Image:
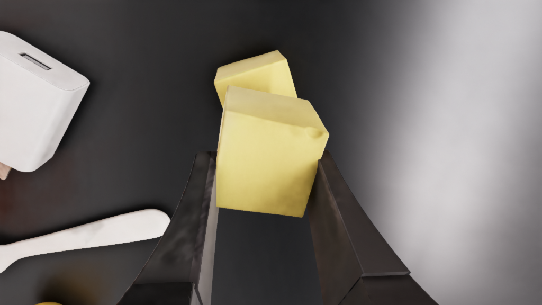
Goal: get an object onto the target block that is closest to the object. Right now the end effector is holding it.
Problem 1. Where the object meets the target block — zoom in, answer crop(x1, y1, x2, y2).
crop(160, 30, 350, 220)
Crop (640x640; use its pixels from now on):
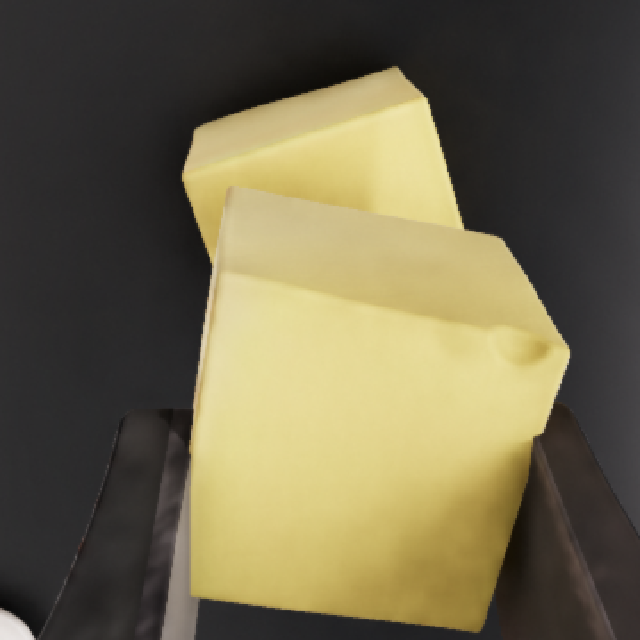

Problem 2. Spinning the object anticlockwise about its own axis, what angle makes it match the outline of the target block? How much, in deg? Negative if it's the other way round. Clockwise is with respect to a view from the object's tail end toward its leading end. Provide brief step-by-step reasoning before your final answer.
Across its leading end, its midline runs from (206, 320) to (471, 363)
Matched to the target block, that would run from (212, 379) to (472, 304)
So it's rolled about 27° clockwise
Final answer: 27

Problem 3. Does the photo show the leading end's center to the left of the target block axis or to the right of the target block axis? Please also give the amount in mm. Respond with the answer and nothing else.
1.5 mm left

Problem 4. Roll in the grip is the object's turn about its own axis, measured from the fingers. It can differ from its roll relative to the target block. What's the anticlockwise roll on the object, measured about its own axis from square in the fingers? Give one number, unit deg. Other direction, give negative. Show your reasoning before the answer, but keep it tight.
Across its leading end, its midline runs from (206, 320) to (471, 363)
Square in the fingers, that would run from (204, 341) to (475, 343)
So it's rolled about 10° clockwise
Final answer: -10

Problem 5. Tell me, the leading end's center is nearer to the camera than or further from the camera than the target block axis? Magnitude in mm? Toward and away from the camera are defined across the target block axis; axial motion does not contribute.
6.4 mm further

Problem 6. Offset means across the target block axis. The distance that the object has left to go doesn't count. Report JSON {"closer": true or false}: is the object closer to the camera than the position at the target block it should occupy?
{"closer": false}

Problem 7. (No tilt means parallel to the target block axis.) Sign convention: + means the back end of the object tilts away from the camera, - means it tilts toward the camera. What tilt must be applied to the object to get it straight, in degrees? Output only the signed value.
-3
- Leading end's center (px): (341, 342)
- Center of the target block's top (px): (340, 257)
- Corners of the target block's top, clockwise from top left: (178, 171), (430, 96), (490, 336), (259, 403)
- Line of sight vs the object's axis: 22°
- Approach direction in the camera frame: [-0.07, -0.39, 0.92]
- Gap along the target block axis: 16.3 mm
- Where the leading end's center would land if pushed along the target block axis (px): (336, 303)
